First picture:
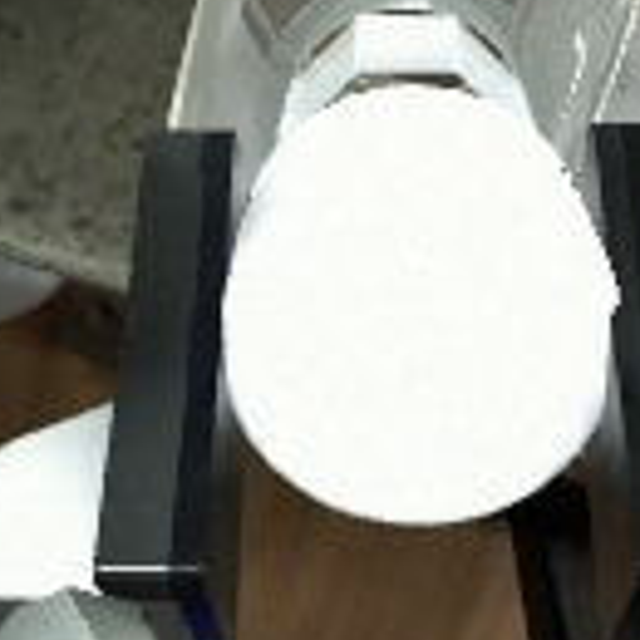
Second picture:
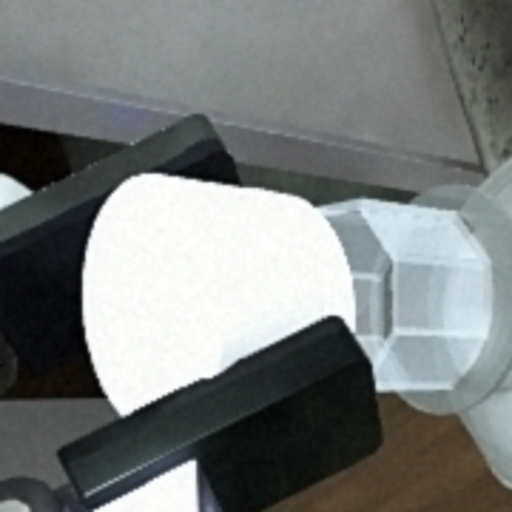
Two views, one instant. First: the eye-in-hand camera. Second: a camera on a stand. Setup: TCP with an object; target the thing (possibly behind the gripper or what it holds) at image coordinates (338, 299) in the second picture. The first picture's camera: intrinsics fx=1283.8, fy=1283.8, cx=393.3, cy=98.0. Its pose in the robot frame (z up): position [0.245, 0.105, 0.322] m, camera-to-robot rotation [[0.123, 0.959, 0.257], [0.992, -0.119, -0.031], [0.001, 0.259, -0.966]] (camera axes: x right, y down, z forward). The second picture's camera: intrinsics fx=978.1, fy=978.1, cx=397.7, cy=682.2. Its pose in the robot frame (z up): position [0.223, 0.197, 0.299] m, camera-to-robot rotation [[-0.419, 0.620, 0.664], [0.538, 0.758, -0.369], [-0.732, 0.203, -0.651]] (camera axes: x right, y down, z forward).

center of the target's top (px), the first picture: [407, 182]
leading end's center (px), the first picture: [412, 256]
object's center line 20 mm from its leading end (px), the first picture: [419, 346]
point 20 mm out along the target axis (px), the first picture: [410, 262]
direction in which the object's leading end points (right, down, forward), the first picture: [-0.01, -0.22, 0.98]
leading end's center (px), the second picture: [278, 321]
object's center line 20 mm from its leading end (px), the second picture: [149, 311]
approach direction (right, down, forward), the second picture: [0.73, -0.20, 0.65]
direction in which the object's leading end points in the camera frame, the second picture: [0.70, -0.19, 0.68]
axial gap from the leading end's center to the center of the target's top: 8.7 mm
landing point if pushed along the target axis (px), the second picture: [327, 324]
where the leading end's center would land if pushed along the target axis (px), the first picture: [411, 222]
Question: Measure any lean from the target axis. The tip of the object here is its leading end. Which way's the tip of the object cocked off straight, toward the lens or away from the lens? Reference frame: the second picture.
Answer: Away
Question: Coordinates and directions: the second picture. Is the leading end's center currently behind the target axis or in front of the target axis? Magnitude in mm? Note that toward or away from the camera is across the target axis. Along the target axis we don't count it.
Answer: behind, 2.3 mm
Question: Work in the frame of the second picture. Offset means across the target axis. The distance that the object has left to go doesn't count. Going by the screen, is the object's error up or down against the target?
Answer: The error is down on the screen.
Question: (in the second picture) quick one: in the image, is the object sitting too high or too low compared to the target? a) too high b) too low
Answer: b
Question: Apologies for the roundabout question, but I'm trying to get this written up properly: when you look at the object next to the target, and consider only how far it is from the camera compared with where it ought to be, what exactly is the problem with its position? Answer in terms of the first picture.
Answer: It's too far from the camera
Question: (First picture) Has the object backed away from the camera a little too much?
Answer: Yes
